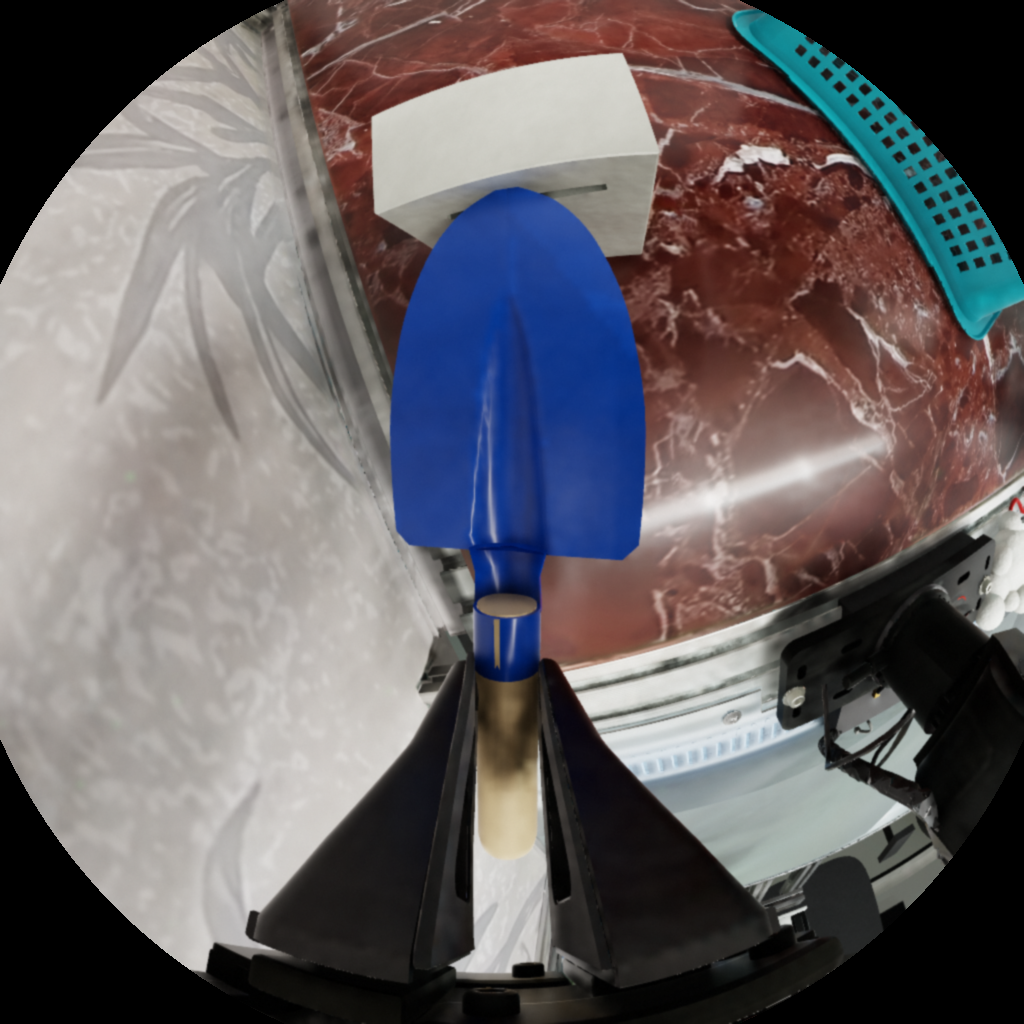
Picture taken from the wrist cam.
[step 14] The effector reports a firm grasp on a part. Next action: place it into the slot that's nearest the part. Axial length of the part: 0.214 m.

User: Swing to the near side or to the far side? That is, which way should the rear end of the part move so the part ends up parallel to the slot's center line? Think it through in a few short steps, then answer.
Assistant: If it were straight, the part would be seen about 59° from end-on
It's seen about 53° from end-on
Its rear end leans 59 - 53 = 6° to the near side, so its leading end points to the far side
So: Far side

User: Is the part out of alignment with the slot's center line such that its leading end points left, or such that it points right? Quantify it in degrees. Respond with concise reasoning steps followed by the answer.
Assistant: Leading end at [506, 189]
50 mm back along its center line: [507, 364]
If it were straight, that would be at [532, 365]
The difference has a component of 23.2 px left
At about 4.21 px/mm, that's 23.2 / 4.21 = 5.5 mm
Its rear end leans asin(5.5 / 50) = 6° that way, so its leading end points right
So: Right, 6°

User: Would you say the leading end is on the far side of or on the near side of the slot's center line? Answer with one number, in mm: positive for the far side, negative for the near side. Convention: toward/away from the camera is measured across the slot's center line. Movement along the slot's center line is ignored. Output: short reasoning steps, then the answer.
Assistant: Leading end at [506, 189], slot at [525, 200]
Gap along the axis ≈ 0.5 mm
Pushed straight in, it lands at [506, 188]
Its miss has a component of 14.7 px to the near side
Scale that way ≈ 1.66 px/mm
Offset = 14.7 / 1.66 = 8.9 mm
So: -8.9

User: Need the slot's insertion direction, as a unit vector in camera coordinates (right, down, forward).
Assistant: [-0.13, -0.95, -0.29]

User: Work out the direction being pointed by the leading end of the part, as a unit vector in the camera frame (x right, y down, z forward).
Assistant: [0.00, -0.98, -0.18]
